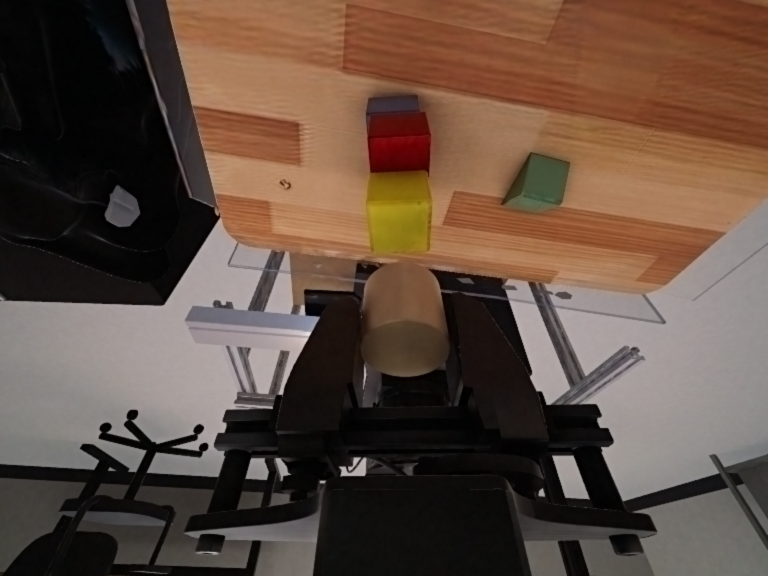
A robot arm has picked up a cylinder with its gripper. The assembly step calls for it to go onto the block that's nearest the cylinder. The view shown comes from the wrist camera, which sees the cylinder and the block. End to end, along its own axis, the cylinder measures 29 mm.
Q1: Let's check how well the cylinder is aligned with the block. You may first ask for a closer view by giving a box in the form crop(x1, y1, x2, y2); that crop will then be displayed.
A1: crop(240, 150, 540, 450)
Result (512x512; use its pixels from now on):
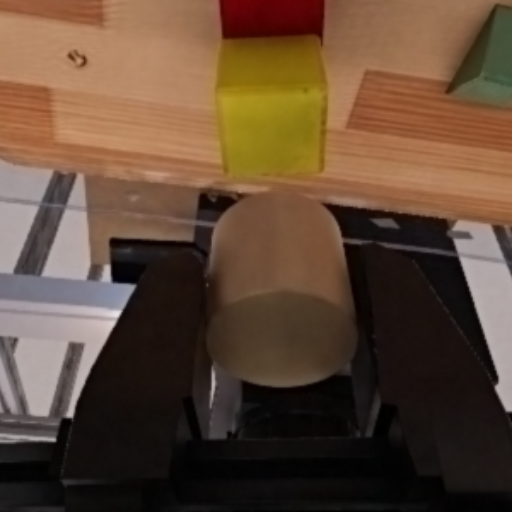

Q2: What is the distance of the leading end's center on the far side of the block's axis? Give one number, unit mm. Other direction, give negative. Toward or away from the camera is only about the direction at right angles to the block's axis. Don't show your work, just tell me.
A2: 2.5

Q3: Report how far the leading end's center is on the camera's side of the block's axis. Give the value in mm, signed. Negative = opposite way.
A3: -2.5

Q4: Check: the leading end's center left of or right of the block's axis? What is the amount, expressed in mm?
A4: Right, 0.5 mm

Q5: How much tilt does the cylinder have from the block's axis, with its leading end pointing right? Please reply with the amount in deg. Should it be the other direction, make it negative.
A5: -1

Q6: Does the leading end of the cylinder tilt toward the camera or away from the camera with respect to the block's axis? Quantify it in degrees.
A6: Away, 6°

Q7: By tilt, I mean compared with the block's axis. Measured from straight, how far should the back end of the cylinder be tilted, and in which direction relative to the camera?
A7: 6°, away from the camera

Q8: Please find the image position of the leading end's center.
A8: (276, 242)

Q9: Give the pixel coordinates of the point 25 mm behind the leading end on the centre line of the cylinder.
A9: (280, 327)

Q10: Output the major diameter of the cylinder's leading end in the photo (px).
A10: 128 px

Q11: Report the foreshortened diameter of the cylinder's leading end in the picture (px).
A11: 97 px

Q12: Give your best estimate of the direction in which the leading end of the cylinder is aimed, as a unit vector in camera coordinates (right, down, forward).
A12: [0.01, -0.65, 0.76]

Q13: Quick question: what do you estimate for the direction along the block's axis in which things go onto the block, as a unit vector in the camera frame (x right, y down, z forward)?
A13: [0.02, -0.73, 0.69]

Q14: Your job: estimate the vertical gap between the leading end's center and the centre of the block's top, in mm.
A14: 36.1 mm

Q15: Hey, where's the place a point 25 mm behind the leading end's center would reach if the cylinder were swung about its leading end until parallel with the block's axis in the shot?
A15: (278, 335)

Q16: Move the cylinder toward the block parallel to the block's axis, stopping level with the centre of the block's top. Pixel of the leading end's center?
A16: (273, 144)
